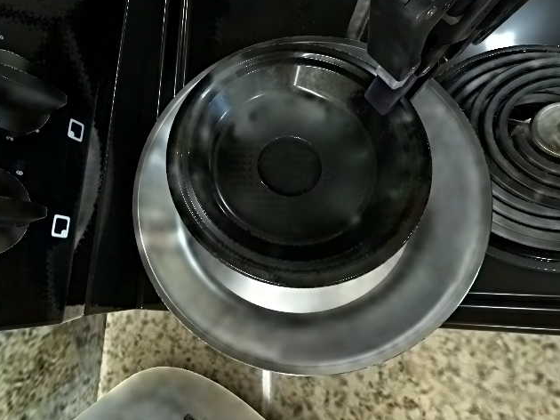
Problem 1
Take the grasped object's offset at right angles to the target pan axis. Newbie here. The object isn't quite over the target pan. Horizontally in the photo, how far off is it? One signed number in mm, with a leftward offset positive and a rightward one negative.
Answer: -1.9 mm

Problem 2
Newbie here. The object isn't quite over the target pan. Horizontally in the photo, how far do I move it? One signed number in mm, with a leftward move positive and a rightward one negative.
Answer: +1.9 mm

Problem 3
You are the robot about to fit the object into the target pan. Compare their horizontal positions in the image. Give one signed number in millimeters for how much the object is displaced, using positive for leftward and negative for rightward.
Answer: -1.9 mm

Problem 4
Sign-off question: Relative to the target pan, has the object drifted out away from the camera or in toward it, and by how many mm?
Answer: Out away from the camera, 2.1 mm

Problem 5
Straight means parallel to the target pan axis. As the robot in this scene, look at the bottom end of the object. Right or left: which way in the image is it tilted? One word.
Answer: left

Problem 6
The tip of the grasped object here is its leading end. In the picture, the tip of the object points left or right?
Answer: left

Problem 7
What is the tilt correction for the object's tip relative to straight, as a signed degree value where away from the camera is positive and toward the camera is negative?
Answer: -2.5°
